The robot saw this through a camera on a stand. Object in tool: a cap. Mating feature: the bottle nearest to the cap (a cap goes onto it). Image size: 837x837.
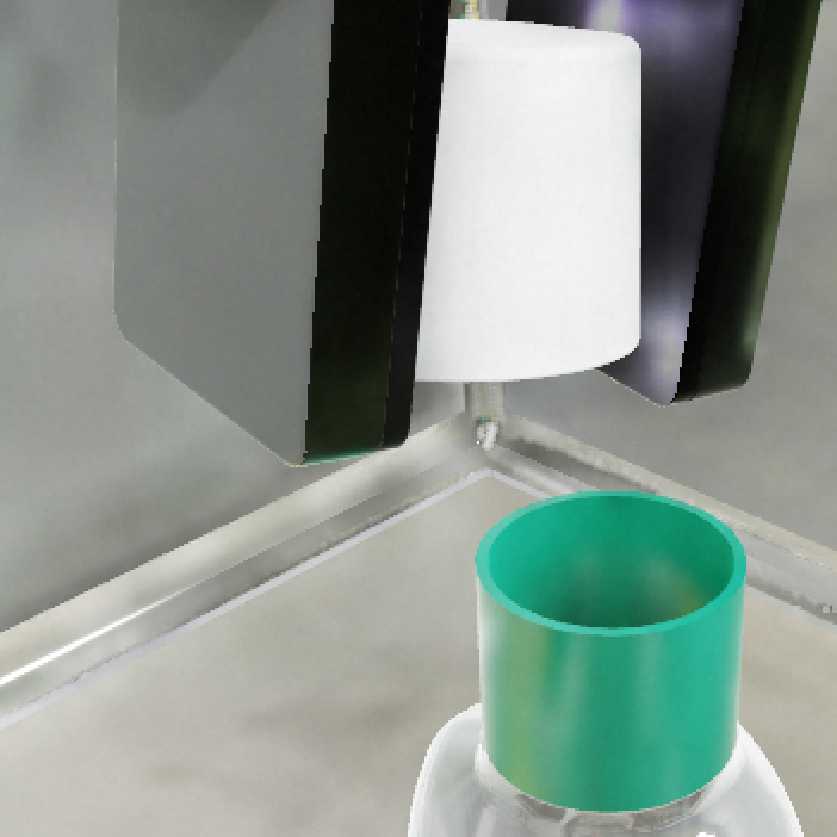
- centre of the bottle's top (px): (612, 558)
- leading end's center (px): (458, 337)
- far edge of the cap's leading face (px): (464, 299)
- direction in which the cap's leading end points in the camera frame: [-0.05, 0.93, 0.35]
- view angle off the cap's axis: 77°
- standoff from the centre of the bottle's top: 21.7 mm
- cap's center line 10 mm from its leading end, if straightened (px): (451, 186)
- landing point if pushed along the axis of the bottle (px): (470, 618)
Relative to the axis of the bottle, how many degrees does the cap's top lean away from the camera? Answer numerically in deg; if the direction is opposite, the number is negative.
12
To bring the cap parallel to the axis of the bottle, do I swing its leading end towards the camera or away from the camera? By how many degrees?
12° away
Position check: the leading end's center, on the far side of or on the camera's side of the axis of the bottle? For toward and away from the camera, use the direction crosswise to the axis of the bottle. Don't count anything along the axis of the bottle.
camera's side
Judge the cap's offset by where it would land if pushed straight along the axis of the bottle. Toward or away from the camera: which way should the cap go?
Away from the camera
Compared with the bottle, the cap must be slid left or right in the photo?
Right
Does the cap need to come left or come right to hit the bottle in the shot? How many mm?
Right, 10.2 mm
